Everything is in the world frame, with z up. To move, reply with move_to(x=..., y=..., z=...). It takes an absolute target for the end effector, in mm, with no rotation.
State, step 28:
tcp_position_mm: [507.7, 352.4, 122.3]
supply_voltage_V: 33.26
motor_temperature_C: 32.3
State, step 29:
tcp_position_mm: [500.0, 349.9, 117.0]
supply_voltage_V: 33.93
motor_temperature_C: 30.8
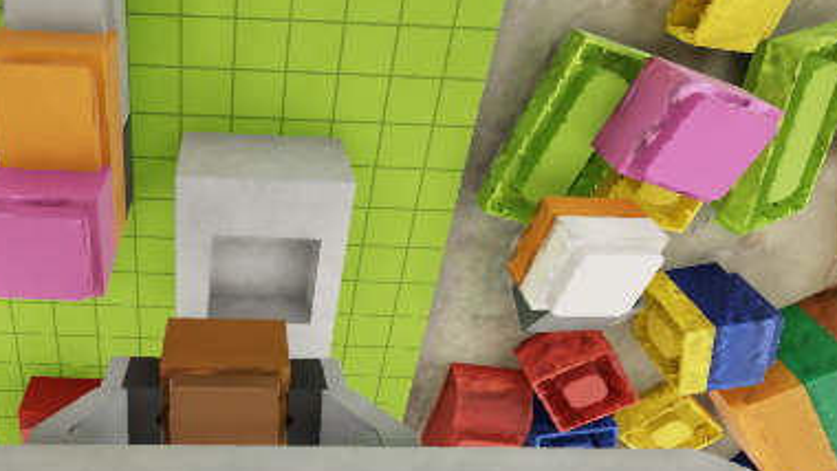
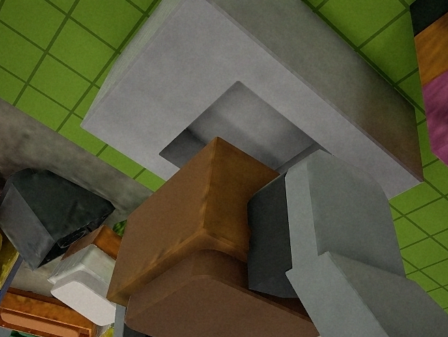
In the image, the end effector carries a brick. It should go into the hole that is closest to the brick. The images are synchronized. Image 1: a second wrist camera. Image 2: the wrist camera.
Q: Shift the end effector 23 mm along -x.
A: move_to(x=477.0, y=349.9, z=117.0)
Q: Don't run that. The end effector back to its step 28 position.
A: move_to(x=507.7, y=352.4, z=122.3)
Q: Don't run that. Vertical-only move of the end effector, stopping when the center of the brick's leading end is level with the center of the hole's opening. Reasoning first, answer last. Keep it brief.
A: Now at [500.0, 349.9, 117.0]
Move by [0.0, 0.0, -29.0]
x: 500.0 + 0.0 = 500.0
y: 349.9 + 0.0 = 349.9
z: 117.0 - 29.0 = 88.0
Answer: move_to(x=500.0, y=349.9, z=88.0)
